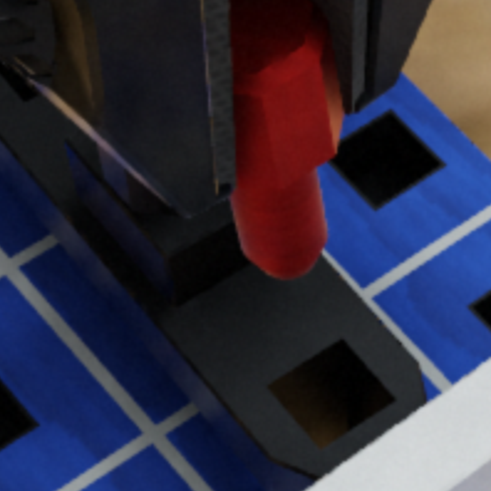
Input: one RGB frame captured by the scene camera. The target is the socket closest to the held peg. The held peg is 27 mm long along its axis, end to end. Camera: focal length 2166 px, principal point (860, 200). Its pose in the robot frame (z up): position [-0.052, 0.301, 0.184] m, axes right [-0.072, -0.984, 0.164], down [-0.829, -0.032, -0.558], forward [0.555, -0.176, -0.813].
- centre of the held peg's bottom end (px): (289, 258)
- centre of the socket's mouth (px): (331, 393)
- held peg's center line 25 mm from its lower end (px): (243, 40)
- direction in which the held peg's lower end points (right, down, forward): [-0.09, 0.60, 0.79]
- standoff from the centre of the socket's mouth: 20.3 mm
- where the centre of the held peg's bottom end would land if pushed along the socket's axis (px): (301, 389)

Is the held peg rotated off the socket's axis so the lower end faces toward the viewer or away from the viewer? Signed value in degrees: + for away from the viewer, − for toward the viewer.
-3.7

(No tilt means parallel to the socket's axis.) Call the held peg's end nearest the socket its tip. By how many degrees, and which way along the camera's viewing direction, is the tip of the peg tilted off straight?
3.7° toward the camera

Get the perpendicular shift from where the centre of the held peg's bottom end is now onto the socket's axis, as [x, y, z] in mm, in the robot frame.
[-0.3, -2.5, 0.0]

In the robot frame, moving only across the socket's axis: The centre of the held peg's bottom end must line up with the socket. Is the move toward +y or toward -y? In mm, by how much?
-y, 2.5 mm

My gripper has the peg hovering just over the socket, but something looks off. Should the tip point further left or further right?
Further left.

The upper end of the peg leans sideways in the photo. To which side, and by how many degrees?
Left, 3.7°

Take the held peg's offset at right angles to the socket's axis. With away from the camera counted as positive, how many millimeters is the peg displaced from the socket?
0.6 mm

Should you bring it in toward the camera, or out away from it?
In toward the camera

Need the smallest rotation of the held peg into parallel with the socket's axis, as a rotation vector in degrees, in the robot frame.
[4, -3, 0]

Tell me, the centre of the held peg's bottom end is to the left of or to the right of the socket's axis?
left

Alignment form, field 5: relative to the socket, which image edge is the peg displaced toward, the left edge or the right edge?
Left edge
